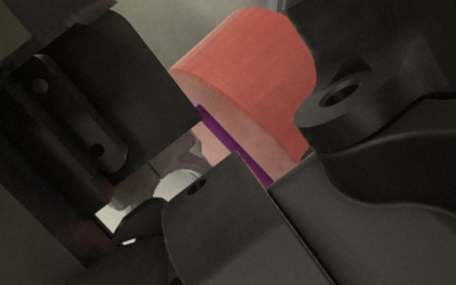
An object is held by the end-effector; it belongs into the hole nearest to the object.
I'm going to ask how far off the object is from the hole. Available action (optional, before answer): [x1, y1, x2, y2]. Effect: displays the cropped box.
[150, 50, 350, 250]
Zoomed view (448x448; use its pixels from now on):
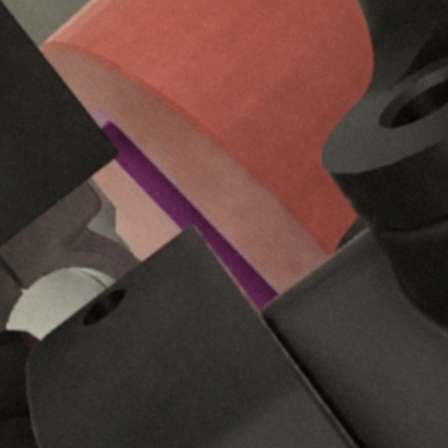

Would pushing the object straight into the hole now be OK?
Not yet. Tilt the object's back end 9.9° away from the camera, pivoting on its leading end. Twist it 14.2° counterclockwise, as seen from its back end. Move the object 6 mm right and 4 mm towards the camera. Then push it straight in.

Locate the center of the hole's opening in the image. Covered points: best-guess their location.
[208, 239]

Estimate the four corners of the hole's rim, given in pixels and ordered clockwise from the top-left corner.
[109, 117], [333, 350], [293, 345], [93, 138]

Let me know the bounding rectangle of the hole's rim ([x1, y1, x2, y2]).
[93, 117, 333, 350]

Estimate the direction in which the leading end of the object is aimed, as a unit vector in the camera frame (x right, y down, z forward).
[0.66, -0.64, 0.39]

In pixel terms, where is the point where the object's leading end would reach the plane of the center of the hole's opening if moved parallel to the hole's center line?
[181, 221]
